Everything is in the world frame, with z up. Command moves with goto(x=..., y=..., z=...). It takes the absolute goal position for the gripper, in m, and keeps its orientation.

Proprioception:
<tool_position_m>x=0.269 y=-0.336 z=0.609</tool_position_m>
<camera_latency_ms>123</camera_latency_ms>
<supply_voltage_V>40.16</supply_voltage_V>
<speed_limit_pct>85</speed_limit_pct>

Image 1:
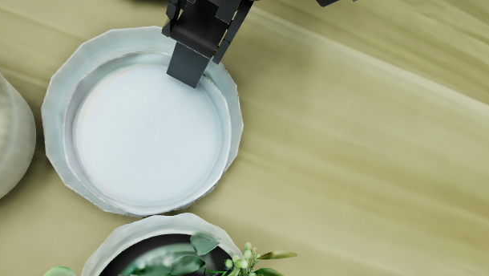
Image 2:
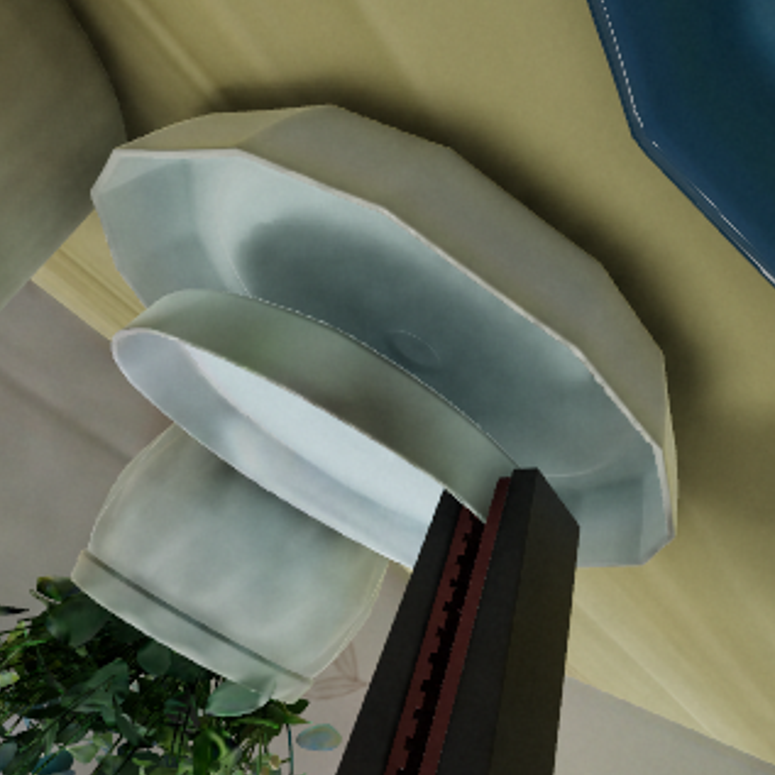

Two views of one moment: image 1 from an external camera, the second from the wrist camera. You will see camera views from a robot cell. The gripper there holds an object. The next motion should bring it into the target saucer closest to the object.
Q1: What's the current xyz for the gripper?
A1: x=0.269 y=-0.336 z=0.609
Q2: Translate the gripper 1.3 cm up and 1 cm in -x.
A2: goto(x=0.259, y=-0.336, z=0.622)
